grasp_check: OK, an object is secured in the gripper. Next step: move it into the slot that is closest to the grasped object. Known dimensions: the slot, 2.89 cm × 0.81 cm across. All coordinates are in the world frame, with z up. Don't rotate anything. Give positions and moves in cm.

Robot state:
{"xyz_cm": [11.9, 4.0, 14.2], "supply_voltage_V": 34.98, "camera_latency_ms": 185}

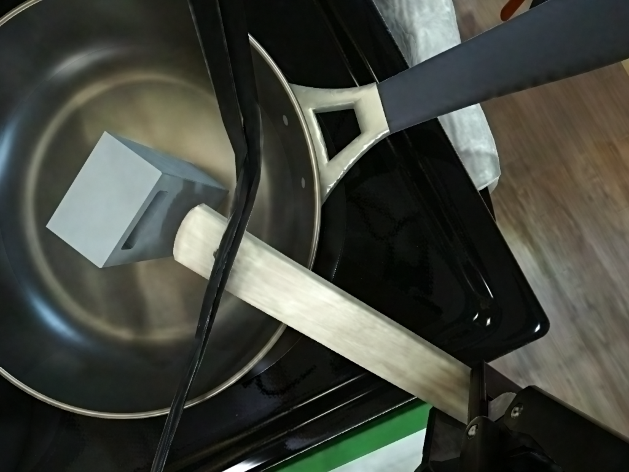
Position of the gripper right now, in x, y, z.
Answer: [11.9, 4.0, 14.2]
